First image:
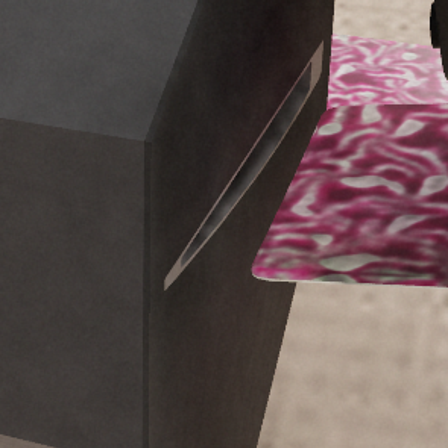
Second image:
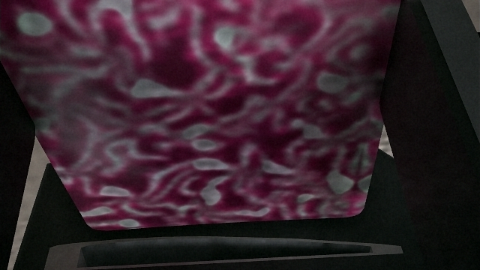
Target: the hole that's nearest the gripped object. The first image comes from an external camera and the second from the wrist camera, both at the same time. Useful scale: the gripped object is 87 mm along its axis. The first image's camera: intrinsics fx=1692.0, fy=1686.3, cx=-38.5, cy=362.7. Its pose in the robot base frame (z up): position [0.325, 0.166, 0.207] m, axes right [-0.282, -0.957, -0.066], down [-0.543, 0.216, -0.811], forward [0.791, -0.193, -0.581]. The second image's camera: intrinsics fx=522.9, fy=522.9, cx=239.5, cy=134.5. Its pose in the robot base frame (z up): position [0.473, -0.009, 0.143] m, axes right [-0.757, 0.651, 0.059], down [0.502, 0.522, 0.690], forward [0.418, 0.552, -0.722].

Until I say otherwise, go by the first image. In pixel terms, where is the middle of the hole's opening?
(251, 168)
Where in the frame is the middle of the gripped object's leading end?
(289, 186)
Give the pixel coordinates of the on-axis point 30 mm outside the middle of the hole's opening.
(447, 200)
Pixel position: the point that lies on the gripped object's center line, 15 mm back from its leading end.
(387, 189)
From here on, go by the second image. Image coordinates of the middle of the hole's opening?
(227, 247)
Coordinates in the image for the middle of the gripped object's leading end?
(225, 223)
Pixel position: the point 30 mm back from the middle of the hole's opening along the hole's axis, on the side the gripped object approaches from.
(229, 152)
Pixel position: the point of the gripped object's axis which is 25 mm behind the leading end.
(215, 151)
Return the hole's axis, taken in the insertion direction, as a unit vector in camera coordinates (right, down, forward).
[-0.03, 0.72, 0.69]
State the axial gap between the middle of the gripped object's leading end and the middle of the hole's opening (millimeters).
6
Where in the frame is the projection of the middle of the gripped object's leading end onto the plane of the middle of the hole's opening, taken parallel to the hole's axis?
(225, 239)
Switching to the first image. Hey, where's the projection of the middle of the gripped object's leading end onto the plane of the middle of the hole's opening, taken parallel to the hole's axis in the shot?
(251, 180)
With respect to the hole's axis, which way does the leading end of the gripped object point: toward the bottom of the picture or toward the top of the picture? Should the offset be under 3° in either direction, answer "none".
Down
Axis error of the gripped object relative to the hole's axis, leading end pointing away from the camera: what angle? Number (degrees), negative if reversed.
-1
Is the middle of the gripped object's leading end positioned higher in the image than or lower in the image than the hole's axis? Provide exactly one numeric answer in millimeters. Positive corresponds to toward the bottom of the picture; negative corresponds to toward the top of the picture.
2
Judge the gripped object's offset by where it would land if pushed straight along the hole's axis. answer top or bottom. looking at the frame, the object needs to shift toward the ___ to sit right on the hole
top
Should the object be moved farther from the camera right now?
No
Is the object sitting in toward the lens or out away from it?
out
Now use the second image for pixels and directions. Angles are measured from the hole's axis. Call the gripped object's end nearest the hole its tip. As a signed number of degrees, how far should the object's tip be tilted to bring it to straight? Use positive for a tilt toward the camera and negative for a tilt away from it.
+6°
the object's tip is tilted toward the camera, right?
no
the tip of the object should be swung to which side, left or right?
left
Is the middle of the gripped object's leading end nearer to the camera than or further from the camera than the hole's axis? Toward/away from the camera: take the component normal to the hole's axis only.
Further
